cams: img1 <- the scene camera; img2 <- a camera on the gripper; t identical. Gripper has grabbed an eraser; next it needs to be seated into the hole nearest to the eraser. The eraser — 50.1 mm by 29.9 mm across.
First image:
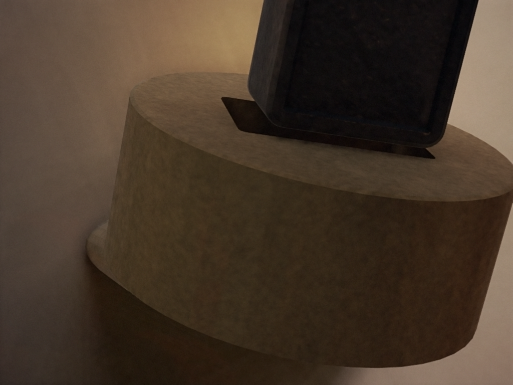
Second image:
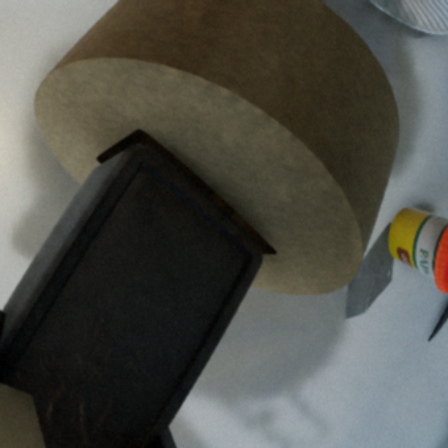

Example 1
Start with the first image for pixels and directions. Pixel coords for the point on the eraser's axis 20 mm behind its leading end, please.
(355, 53)
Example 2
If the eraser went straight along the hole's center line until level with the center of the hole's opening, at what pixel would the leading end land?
(337, 133)
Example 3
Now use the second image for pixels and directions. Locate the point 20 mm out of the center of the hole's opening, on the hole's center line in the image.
(152, 255)
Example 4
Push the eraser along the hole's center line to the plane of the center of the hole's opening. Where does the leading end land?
(187, 195)
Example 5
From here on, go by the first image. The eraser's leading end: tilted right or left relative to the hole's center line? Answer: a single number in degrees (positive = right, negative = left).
0
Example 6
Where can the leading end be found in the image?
(339, 124)
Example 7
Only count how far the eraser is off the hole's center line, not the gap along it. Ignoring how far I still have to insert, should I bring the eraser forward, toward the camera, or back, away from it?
I should bring it back.
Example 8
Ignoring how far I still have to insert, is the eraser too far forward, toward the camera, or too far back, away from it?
It's too far forward.
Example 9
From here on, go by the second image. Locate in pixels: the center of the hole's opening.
(184, 202)
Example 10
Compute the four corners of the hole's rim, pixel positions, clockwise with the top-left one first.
(93, 158), (140, 127), (279, 254), (212, 252)
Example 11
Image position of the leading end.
(183, 201)
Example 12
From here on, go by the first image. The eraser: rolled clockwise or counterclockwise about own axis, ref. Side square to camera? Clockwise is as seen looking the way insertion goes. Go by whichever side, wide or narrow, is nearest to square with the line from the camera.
counterclockwise
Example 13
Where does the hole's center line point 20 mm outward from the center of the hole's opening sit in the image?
(340, 57)
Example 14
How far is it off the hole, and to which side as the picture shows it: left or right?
3.8 mm to the right
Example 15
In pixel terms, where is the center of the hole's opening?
(325, 126)
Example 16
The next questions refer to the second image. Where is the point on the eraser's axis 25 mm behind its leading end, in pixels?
(139, 273)
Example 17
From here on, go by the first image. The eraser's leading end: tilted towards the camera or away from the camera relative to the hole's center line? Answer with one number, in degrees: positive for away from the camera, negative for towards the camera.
-1
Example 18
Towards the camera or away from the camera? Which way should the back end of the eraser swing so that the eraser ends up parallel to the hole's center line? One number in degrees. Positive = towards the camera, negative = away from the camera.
1
